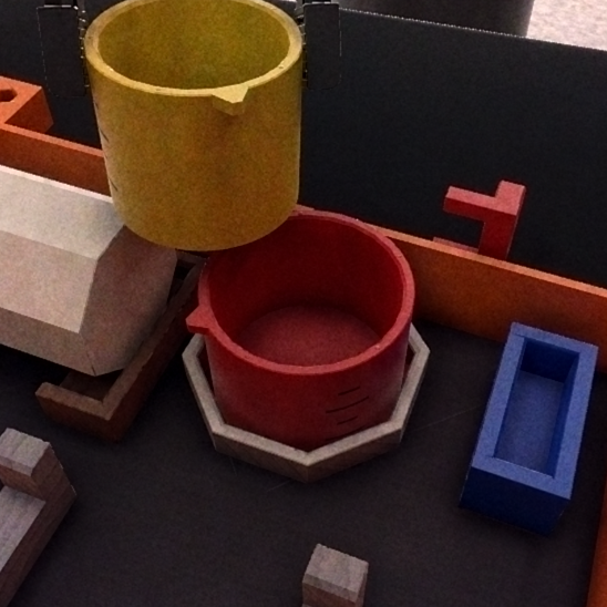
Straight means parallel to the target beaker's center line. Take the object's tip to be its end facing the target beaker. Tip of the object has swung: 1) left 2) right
1

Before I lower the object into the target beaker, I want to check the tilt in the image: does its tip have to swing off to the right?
Yes

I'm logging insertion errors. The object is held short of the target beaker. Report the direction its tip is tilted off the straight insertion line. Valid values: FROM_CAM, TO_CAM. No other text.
TO_CAM

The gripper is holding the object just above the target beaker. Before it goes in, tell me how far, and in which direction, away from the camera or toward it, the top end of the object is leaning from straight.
4 degrees, away from the camera

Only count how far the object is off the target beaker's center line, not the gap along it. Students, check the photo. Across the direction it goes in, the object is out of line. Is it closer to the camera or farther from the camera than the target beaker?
Farther

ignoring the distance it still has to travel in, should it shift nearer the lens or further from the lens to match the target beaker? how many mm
nearer the lens, 23.6 mm

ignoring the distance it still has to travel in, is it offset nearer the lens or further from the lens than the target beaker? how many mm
further from the lens, 23.6 mm

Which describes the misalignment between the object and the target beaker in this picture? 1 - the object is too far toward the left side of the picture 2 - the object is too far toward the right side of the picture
1

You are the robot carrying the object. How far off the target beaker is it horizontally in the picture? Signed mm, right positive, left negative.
-23.9 mm

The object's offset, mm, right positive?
-23.9 mm
